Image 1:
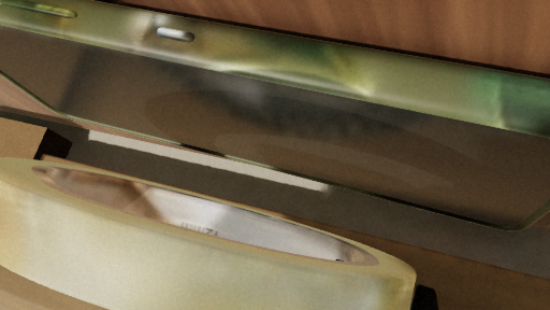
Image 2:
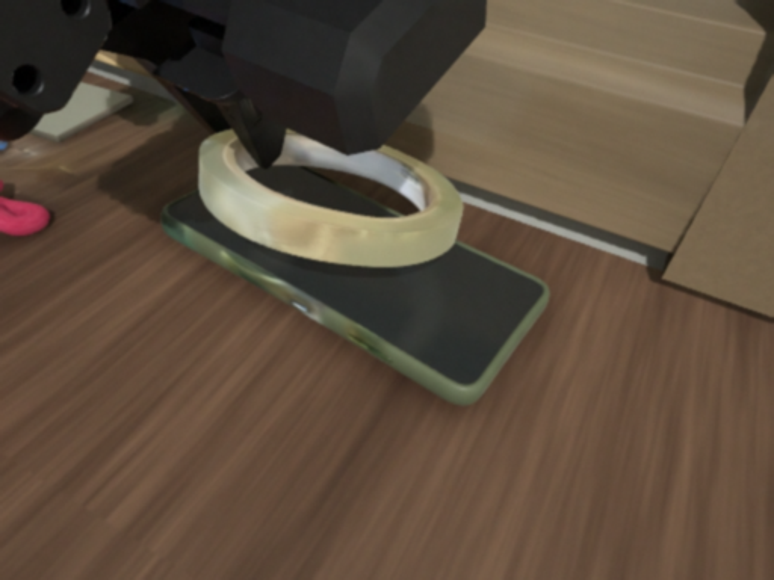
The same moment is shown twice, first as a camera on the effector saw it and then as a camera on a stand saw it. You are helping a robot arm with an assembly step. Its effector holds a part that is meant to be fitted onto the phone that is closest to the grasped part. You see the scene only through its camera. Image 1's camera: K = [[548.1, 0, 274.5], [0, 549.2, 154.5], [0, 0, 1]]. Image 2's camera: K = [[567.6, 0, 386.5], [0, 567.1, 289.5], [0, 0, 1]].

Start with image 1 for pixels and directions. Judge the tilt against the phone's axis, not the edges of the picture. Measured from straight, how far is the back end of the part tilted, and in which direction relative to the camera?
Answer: 12°, away from the camera
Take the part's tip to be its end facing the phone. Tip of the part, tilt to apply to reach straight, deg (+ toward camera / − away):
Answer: -12°
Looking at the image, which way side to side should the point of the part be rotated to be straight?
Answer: Right
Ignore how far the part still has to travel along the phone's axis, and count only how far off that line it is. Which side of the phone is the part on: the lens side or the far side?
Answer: the lens side
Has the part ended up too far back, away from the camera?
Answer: No
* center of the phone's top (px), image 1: (233, 128)
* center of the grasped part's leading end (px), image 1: (208, 207)
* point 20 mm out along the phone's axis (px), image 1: (209, 197)
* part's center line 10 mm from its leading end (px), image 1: (197, 247)
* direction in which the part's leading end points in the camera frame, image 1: [0.25, -0.97, 0.04]
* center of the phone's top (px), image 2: (350, 245)
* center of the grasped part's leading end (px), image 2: (333, 204)
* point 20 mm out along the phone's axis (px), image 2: (352, 207)
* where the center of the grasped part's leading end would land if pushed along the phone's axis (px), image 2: (332, 250)
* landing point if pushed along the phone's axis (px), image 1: (239, 119)
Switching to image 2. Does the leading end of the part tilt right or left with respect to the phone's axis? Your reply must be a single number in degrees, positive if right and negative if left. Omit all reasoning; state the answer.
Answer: -8
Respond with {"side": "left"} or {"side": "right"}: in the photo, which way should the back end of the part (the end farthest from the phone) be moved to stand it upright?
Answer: {"side": "left"}
